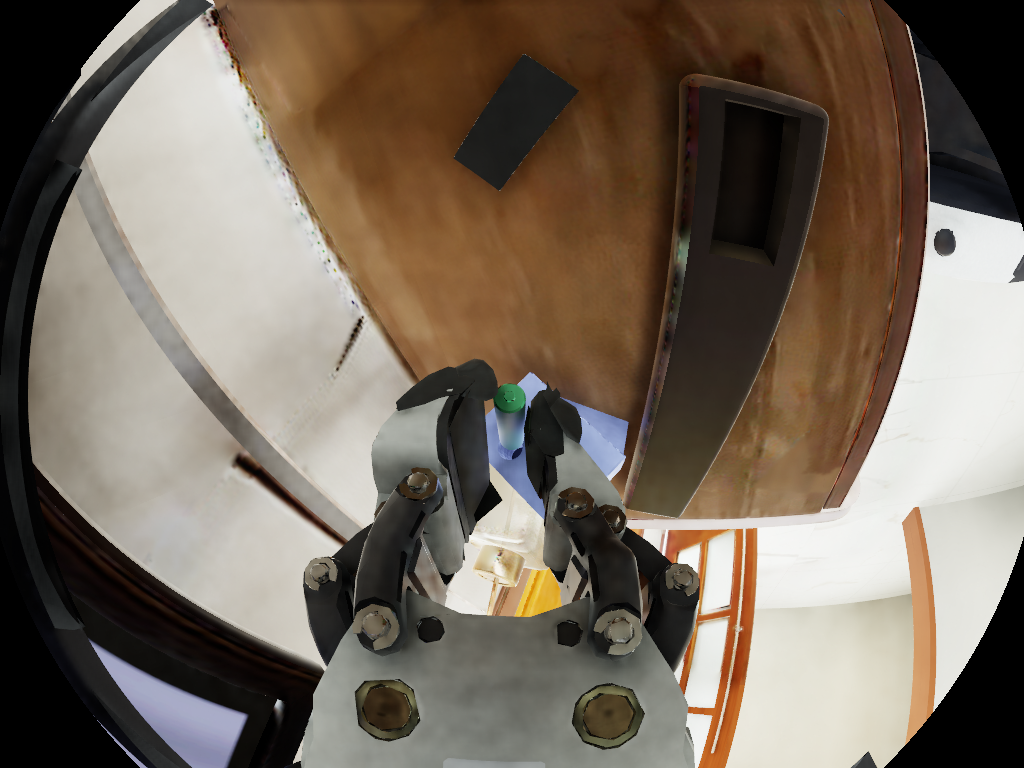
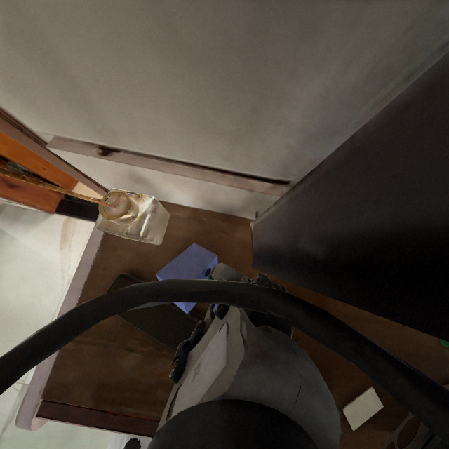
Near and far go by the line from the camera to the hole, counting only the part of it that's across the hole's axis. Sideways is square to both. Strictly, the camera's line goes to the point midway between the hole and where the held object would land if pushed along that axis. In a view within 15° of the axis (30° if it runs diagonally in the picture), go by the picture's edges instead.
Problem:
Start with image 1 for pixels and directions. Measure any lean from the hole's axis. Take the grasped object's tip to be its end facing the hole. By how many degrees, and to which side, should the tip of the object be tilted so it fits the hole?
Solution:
12.1° to the right
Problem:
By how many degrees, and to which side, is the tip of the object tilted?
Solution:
12.1° to the left
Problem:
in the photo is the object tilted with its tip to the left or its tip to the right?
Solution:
left
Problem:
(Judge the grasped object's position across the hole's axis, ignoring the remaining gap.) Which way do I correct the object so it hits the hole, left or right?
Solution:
left
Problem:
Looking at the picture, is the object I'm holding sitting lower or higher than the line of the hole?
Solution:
higher
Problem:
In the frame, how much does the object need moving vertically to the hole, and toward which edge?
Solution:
3.0 mm, toward the bottom edge
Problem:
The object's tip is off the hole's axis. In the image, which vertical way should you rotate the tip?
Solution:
Up
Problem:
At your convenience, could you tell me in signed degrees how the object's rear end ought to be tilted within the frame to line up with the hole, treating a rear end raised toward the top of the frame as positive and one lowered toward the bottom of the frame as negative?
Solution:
-3.7°
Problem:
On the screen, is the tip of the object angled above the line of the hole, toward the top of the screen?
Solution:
No
